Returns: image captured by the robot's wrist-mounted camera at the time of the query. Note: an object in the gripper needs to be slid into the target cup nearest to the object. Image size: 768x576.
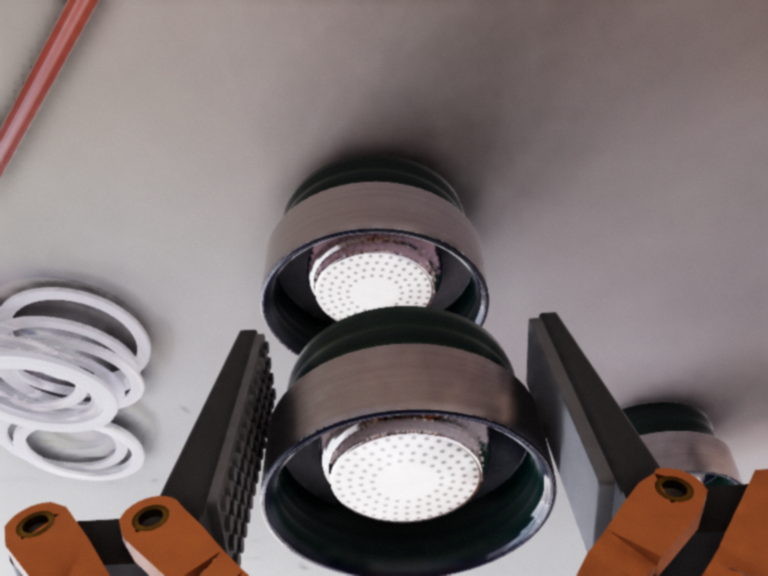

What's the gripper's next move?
Tilt the object's back end 9° to the far side, pivoting on its leading end. Move the object 6.8 mm left and 1.6 mm to the far side. Then push it straight in.
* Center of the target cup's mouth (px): (375, 311)
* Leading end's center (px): (401, 386)
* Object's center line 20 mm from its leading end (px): (404, 446)
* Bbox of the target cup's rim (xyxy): [266, 234, 483, 371]
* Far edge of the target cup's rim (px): (377, 372)
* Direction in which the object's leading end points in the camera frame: [-0.03, -0.64, 0.77]
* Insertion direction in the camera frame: [-0.02, -0.75, 0.66]
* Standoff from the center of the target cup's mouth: 28.0 mm
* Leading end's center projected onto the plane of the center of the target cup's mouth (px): (397, 307)
